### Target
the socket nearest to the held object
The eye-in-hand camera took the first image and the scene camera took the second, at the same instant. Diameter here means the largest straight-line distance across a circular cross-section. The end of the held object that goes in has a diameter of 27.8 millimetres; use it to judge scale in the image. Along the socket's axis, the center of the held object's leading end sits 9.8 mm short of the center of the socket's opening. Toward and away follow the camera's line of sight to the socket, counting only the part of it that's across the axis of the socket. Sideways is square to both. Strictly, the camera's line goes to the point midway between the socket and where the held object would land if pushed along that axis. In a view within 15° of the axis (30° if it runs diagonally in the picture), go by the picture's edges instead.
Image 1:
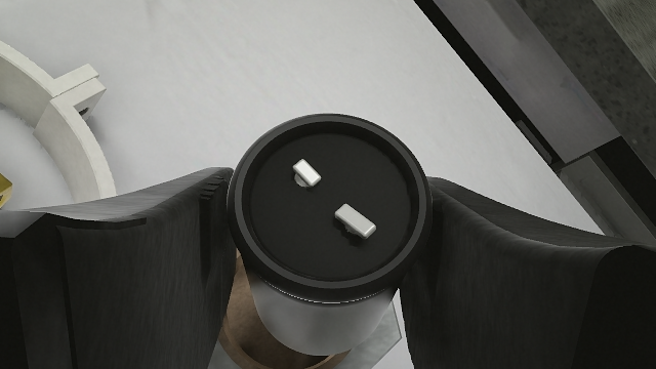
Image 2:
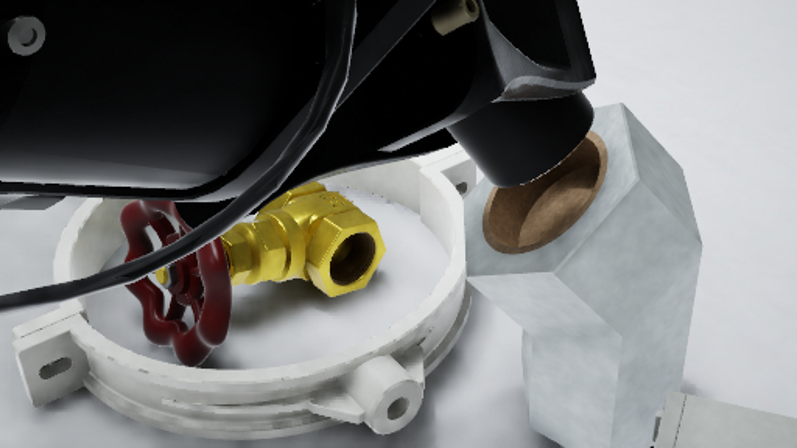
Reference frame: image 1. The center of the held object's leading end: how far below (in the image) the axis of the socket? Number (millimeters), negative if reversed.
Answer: -2

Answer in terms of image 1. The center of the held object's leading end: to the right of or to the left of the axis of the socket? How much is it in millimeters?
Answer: 7 mm right

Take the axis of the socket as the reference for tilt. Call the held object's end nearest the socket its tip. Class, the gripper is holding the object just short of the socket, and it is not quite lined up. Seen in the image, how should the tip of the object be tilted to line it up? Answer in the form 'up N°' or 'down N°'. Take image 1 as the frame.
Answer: up 12°

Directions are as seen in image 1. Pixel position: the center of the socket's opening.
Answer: [288, 301]

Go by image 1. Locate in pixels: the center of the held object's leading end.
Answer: [320, 288]

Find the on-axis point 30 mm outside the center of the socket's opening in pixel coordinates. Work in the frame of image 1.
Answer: [283, 290]

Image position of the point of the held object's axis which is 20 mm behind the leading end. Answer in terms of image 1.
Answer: [324, 256]

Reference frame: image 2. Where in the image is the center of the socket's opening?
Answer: [542, 189]

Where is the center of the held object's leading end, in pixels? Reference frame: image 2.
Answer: [542, 146]

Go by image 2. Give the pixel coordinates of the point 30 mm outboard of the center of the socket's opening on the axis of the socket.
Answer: [459, 108]

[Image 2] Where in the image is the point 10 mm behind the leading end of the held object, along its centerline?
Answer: [517, 113]

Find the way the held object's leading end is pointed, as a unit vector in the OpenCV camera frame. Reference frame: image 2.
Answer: [0.60, 0.71, 0.37]

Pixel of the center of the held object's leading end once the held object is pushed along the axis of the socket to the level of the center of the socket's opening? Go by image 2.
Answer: [568, 172]

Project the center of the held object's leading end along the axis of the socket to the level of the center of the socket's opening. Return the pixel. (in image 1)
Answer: [319, 292]

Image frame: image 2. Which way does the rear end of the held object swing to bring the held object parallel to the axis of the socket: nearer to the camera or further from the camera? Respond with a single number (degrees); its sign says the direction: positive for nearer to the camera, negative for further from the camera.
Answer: +9

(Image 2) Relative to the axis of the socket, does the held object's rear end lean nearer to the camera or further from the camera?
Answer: Further

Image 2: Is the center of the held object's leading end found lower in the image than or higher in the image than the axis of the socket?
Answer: Higher

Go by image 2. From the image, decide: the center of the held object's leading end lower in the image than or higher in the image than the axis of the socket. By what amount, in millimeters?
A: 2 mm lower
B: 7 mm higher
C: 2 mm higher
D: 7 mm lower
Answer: B
